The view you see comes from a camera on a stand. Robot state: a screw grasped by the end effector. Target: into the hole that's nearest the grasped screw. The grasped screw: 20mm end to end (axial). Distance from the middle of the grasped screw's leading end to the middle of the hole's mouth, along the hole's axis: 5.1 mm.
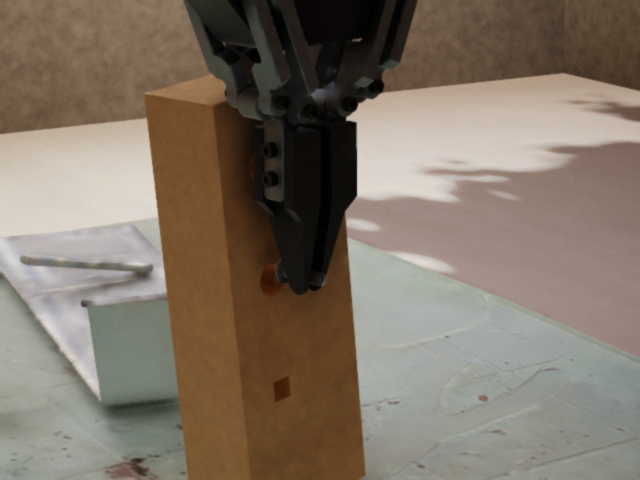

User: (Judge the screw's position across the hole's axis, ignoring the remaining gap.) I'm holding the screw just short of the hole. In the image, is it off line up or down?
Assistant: up

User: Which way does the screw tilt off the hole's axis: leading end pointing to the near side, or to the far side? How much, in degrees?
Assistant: 0 deg

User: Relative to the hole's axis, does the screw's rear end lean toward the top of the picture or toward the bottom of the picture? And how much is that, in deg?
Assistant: 0 deg

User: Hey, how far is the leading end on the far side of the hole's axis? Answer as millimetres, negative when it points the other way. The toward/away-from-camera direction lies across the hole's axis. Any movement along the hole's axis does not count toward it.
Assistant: -2.3

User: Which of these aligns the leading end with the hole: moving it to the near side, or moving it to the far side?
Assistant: far side
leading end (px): (280, 269)
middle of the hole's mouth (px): (271, 280)
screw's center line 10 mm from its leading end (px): (300, 274)
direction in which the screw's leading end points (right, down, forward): [-0.70, -0.17, 0.69]
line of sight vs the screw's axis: 45 deg
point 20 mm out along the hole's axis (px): (310, 291)
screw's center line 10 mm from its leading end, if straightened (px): (300, 274)
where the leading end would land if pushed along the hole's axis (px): (270, 266)
